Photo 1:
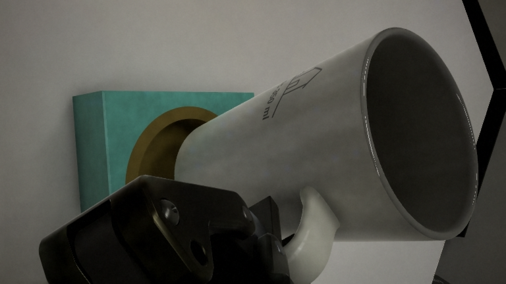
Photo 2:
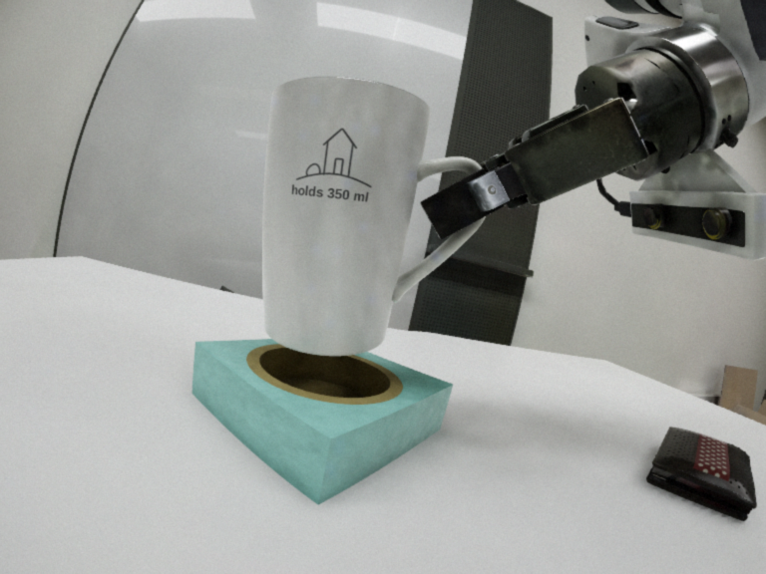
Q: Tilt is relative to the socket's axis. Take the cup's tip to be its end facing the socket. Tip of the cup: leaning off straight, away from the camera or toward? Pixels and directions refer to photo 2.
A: Away
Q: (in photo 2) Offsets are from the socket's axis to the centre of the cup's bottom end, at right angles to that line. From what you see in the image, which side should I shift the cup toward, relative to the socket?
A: The right
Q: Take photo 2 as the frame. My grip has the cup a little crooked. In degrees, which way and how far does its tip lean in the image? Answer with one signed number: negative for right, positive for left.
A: -6°
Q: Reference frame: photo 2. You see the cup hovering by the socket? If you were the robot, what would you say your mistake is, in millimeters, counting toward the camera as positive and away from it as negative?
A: -2.7 mm
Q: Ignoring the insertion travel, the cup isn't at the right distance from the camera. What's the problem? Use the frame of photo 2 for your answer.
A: It's too far from the camera.
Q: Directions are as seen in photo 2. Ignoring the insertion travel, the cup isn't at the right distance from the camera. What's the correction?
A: Bring it closer to the camera.
